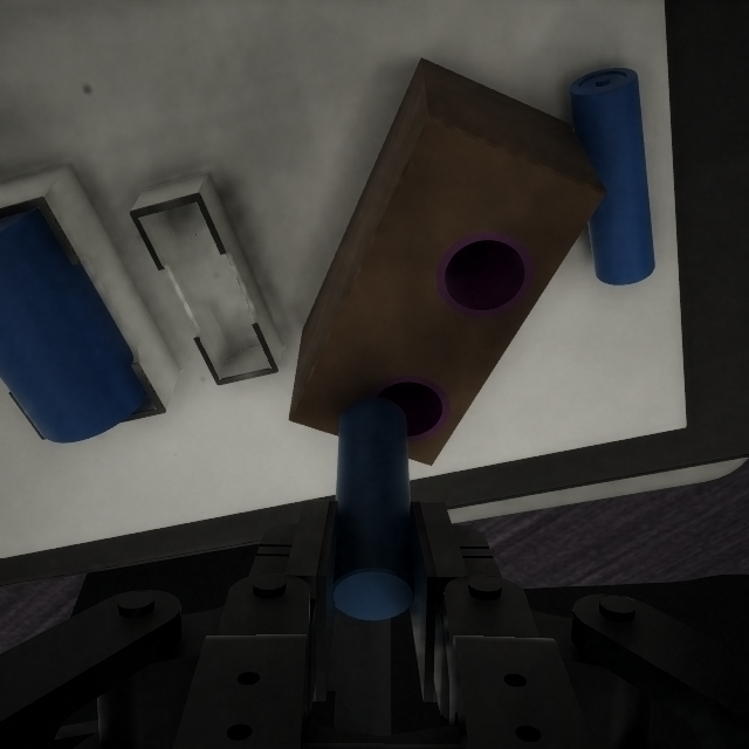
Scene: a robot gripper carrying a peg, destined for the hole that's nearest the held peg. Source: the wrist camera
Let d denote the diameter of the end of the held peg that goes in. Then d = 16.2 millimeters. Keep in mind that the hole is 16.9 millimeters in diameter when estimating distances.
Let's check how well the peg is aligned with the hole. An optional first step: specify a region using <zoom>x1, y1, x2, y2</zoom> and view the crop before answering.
<zoom>190, 290, 560, 660</zoom>
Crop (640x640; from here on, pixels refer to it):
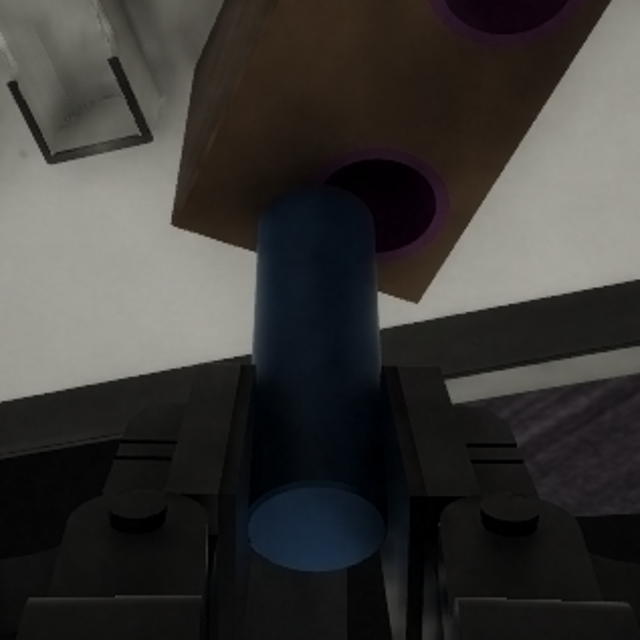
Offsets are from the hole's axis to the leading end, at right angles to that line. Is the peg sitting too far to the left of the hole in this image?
Yes
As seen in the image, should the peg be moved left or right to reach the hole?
Right
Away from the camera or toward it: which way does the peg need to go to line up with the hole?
toward
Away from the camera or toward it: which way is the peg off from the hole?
away
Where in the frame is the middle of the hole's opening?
(375, 207)
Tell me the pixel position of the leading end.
(316, 226)
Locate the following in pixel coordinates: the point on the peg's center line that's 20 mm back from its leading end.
(316, 330)
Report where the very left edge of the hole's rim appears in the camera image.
(314, 207)
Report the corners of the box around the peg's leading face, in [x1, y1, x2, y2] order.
[258, 181, 373, 268]
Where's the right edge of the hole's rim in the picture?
(436, 206)
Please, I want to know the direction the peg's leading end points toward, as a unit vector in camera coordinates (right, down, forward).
[-0.01, -0.61, 0.79]
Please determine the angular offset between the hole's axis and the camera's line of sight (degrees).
40
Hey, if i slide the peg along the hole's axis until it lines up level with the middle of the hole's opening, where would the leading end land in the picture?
(316, 216)
